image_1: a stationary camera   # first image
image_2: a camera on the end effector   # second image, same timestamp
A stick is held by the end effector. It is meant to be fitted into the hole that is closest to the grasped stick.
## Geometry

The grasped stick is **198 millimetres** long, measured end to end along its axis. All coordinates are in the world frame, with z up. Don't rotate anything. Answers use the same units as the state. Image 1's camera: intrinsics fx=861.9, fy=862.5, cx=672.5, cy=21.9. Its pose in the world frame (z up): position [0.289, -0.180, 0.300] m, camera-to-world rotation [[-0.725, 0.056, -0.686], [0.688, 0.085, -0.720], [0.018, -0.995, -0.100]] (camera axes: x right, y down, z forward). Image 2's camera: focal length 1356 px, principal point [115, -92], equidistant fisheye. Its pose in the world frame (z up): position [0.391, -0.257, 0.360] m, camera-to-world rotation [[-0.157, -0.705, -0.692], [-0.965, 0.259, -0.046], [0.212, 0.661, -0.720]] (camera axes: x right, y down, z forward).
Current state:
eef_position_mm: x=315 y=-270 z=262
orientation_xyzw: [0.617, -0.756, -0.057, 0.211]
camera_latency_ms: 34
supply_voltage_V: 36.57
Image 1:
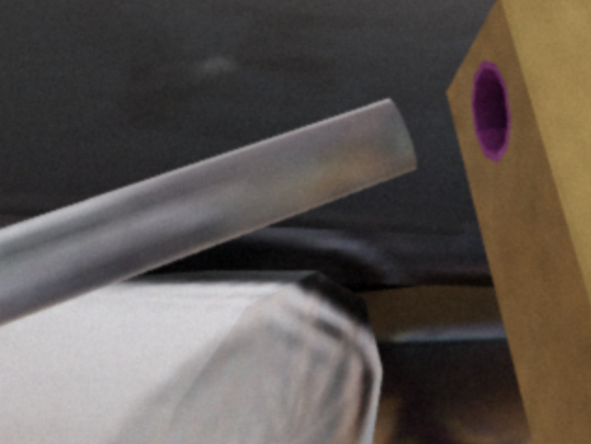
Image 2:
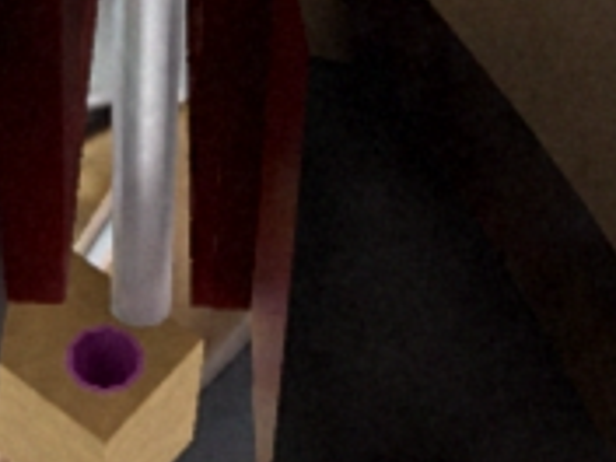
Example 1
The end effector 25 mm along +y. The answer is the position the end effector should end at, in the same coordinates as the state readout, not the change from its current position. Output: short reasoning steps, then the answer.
Now at x=315 y=-270 z=262
Move by x=0 y=25 z=0
x: 315 + 0 = 315
y: -270 + 25 = -245
z: 262 + 0 = 262
Answer: x=315 y=-245 z=262
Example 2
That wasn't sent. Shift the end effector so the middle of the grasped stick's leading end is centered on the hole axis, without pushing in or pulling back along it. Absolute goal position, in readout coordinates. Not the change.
x=316 y=-265 z=264
